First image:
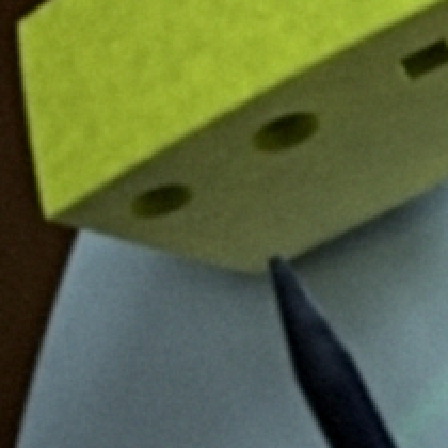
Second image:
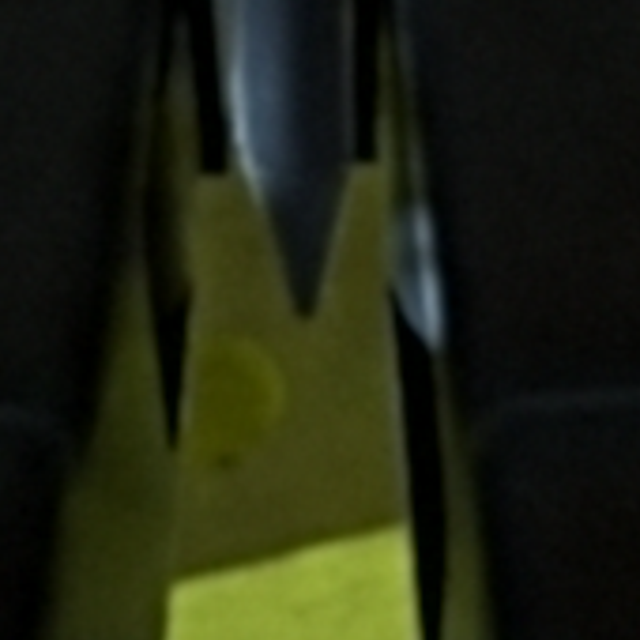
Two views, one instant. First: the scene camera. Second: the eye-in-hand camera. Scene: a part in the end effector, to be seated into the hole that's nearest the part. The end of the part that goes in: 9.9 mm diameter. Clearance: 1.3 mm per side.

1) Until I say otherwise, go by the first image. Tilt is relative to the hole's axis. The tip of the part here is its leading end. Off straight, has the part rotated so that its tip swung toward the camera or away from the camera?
Toward the camera
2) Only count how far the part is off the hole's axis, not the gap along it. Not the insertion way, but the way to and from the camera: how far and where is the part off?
0.8 mm too close to the camera
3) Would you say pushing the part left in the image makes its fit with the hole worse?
Yes
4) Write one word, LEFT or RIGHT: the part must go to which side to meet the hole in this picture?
RIGHT
